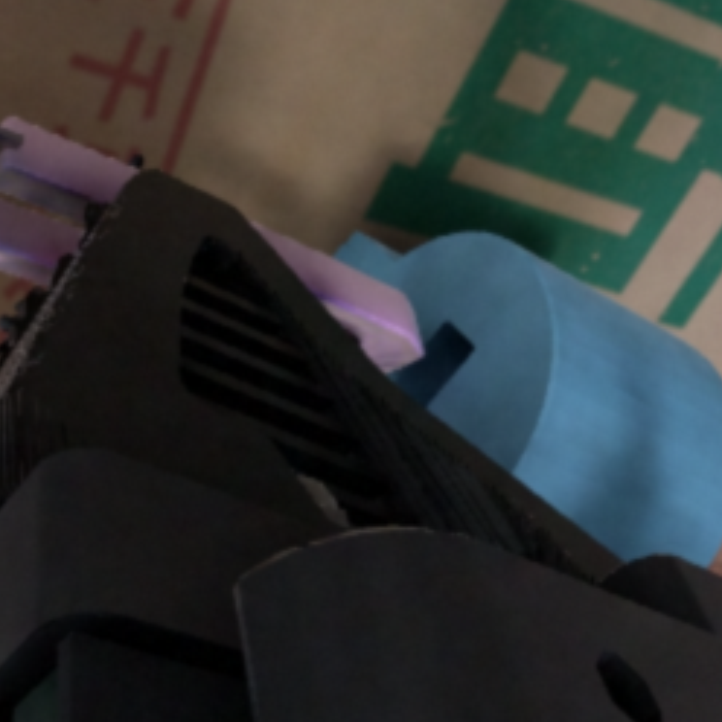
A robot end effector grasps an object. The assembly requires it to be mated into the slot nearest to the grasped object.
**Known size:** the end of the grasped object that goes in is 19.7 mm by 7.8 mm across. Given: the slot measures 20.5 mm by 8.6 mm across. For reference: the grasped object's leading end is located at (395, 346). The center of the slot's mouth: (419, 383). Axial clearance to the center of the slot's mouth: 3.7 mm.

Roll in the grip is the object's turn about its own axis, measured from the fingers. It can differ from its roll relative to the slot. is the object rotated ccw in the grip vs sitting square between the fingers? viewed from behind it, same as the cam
no
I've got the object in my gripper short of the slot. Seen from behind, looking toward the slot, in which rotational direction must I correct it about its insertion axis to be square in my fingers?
Counter-clockwise
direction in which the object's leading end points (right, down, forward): [0.81, 0.33, 0.49]
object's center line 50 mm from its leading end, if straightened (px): (107, 207)
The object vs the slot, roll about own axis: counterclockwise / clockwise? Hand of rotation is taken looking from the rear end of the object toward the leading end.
clockwise
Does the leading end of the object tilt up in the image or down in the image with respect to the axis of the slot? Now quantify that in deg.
up, 4°
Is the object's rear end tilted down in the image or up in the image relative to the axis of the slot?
down
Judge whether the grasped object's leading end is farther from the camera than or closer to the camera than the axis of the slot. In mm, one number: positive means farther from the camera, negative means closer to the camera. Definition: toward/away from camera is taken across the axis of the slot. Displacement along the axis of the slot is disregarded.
4
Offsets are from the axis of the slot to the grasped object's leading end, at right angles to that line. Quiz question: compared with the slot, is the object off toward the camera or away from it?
Away from it
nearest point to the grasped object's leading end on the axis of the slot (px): (400, 374)
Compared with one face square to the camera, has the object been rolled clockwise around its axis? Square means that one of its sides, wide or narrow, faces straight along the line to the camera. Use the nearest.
no
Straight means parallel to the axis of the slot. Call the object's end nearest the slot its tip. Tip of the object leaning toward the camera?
No
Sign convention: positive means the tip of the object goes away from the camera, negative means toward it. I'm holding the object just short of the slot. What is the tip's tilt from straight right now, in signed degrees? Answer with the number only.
5
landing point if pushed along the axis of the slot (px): (414, 355)
